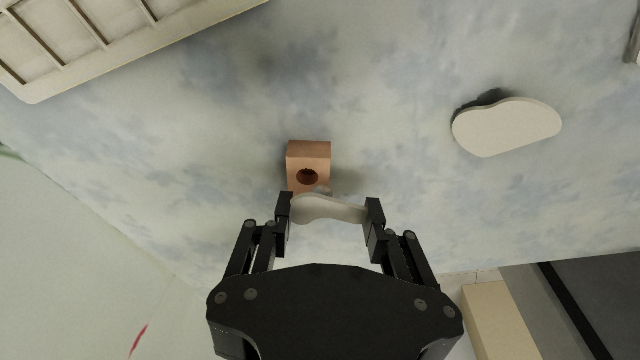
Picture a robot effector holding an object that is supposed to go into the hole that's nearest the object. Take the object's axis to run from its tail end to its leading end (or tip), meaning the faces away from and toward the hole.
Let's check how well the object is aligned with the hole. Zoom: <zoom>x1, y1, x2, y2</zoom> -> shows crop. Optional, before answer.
<zoom>280, 130, 390, 240</zoom>
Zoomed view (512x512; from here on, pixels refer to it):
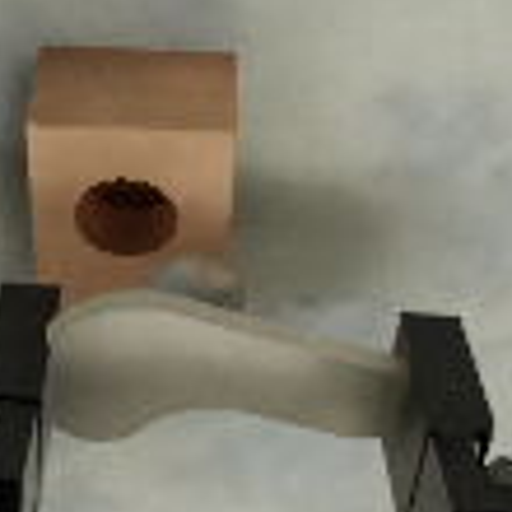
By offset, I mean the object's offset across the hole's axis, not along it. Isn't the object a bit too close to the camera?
Yes
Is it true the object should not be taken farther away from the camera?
No
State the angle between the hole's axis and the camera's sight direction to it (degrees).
43
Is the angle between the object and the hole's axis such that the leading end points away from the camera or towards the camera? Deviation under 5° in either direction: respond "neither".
neither
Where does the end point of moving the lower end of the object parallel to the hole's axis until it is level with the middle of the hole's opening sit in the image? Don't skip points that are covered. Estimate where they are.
[199, 211]
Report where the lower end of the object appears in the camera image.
[197, 276]
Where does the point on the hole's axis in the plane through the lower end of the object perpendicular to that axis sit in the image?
[120, 284]
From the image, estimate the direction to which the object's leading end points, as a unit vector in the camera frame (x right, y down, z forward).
[0.01, -0.69, 0.72]
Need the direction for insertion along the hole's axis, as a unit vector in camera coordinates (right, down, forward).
[0.03, -0.68, 0.73]
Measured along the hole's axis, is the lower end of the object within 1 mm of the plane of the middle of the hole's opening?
No
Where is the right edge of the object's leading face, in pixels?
[240, 278]
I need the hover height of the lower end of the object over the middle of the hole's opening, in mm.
12.3
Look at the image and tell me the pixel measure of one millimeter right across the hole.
7.5
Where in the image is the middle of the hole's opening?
[126, 218]
